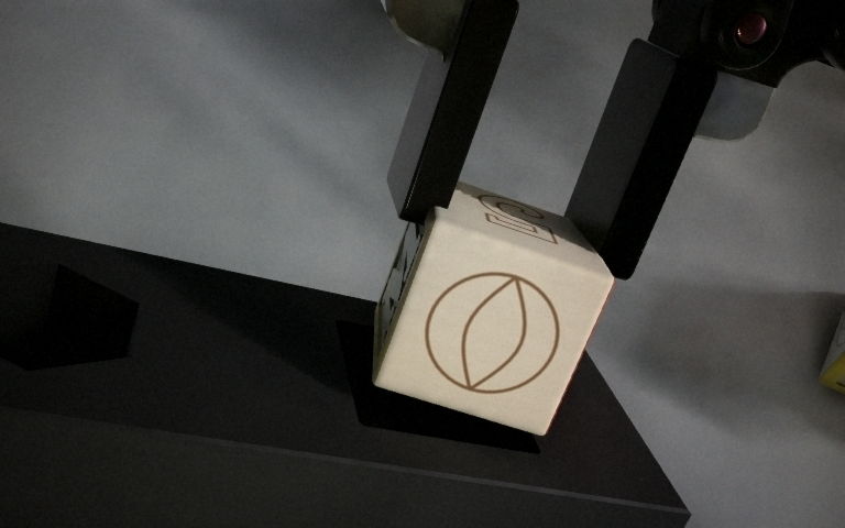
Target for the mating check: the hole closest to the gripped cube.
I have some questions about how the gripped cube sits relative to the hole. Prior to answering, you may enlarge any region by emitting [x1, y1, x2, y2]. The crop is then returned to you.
[200, 98, 630, 528]
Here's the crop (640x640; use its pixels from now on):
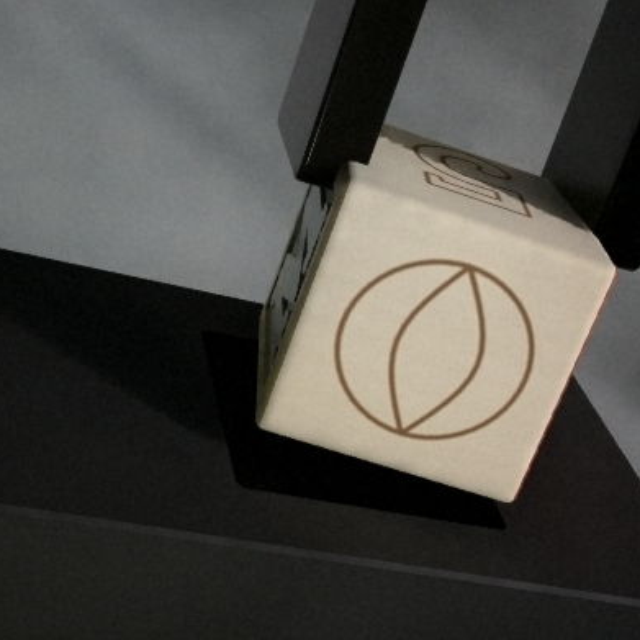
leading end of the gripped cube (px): (376, 407)
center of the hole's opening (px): (346, 425)
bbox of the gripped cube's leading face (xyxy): [252, 320, 514, 509]
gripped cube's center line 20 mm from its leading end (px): (437, 260)
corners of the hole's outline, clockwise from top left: (200, 329), (434, 376), (508, 531), (236, 486)
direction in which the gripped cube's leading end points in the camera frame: [-0.34, 0.89, 0.32]
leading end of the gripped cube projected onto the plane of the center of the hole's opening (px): (367, 429)
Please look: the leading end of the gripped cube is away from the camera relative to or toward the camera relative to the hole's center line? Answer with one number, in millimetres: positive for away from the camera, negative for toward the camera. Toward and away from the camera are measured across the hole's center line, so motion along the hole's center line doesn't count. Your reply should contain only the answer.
1.1
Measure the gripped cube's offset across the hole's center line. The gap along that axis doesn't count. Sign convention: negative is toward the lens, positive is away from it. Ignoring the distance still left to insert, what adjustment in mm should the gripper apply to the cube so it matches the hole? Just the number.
-1.1
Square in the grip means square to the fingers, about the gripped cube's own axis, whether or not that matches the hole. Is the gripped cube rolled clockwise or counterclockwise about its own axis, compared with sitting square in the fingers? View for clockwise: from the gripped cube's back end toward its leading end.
clockwise
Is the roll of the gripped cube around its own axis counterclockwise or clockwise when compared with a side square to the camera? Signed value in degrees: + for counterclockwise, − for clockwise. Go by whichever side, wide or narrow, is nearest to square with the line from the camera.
13
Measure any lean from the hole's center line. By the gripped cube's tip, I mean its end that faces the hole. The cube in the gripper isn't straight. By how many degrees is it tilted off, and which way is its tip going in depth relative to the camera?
4°, tip toward the camera
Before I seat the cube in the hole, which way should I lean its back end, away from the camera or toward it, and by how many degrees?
Toward the camera, by 4 degrees.
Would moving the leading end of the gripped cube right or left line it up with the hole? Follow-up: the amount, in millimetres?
2.5 mm left
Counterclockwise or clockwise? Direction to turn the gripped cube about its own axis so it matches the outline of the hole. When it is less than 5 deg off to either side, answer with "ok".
counterclockwise
